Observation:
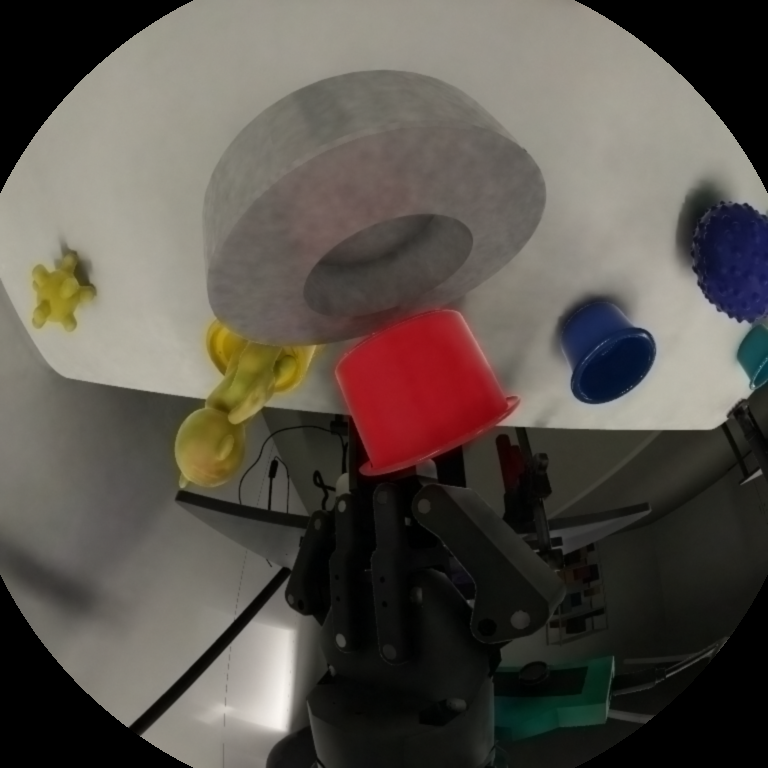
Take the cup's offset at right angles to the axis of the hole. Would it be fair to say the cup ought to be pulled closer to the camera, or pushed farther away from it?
pulled

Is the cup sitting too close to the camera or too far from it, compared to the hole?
Too far

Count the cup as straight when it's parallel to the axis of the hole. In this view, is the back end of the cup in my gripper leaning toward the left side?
No

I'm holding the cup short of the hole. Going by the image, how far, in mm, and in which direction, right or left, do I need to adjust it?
7.3 mm, right

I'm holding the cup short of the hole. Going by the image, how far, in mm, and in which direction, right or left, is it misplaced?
7.3 mm, left
